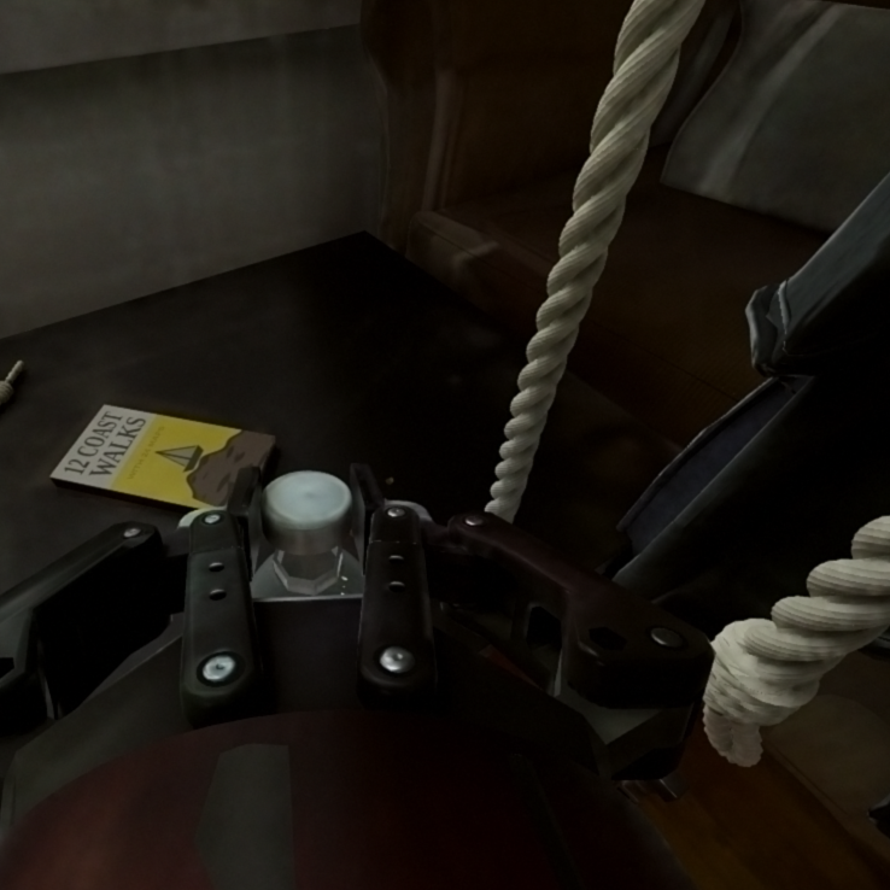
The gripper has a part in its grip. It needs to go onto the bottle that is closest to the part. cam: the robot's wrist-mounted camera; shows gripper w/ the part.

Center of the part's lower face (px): (307, 523)
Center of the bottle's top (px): (307, 552)
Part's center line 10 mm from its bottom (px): (306, 500)
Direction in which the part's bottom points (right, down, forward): [0.01, 0.83, 0.56]
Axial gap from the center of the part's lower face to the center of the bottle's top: 13 mm
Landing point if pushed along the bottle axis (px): (308, 544)

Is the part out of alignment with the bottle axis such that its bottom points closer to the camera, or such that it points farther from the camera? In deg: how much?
16 degrees closer

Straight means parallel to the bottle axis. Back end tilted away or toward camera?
away

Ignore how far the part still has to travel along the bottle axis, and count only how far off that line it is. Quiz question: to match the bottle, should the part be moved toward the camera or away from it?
Toward it
